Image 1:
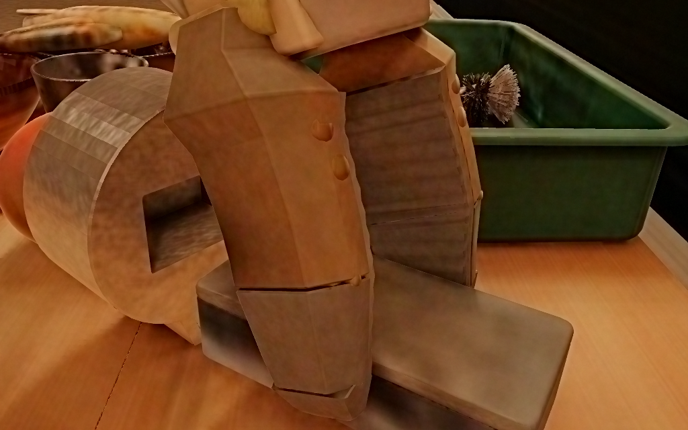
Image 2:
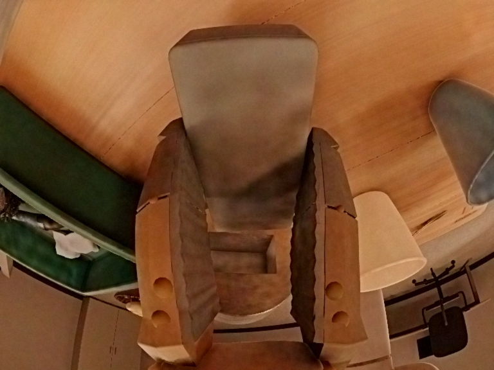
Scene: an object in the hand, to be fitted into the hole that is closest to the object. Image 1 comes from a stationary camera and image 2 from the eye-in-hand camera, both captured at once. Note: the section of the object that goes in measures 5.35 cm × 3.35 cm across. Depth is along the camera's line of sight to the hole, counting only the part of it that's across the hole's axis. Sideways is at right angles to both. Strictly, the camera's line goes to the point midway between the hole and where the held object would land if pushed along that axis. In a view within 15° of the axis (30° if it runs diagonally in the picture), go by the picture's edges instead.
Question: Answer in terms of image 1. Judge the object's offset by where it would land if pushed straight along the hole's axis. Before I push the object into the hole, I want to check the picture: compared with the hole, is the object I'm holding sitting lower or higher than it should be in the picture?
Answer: lower
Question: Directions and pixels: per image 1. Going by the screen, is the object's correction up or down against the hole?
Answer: The correction is up on the screen.
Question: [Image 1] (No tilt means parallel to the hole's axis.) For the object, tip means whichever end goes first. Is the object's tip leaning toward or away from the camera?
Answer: It's leaning toward the camera.
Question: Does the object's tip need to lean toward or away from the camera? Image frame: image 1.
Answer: It needs to lean away from the camera.
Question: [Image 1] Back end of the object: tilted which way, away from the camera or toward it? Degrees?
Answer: Away from the camera, 6°
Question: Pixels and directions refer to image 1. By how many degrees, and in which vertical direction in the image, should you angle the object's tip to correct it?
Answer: 7° up
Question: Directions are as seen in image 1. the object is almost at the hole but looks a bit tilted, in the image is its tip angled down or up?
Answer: its tip is angled down.
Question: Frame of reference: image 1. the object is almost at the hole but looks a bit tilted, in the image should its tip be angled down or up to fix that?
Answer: its tip should be angled up.
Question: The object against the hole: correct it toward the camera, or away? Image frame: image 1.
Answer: toward the camera
